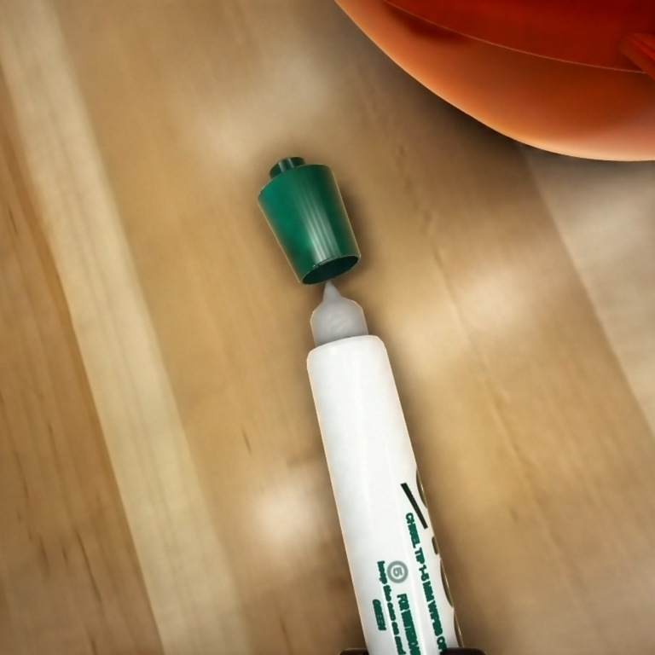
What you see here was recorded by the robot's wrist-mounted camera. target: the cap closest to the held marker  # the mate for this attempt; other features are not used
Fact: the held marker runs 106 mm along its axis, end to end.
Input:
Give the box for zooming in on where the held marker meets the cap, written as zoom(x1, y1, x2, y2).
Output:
zoom(220, 250, 470, 500)
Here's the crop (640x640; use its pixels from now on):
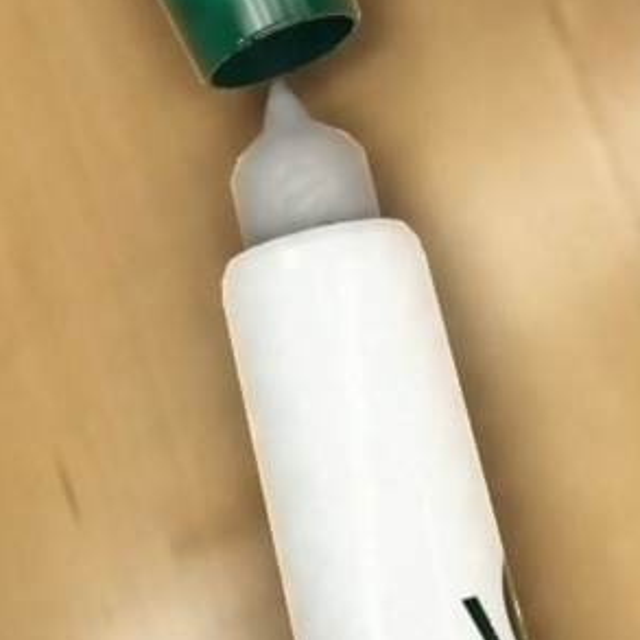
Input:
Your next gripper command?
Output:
Tilt the held marker's back end 9° right and 4° away from the camera, pivoting on its leading end. Move the held marker 1 mm right and 2 mm away from the camera. Then push it straight in.
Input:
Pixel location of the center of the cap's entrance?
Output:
(282, 52)
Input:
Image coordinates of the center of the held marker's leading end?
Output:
(277, 83)
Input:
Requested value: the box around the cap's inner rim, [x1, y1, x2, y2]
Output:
[210, 14, 354, 88]
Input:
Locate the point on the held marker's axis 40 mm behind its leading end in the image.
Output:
(388, 546)
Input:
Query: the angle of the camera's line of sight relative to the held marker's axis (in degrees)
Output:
71°
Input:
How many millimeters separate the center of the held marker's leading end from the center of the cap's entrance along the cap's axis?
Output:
3 mm
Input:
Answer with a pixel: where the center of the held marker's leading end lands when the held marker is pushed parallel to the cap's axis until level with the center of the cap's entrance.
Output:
(264, 52)
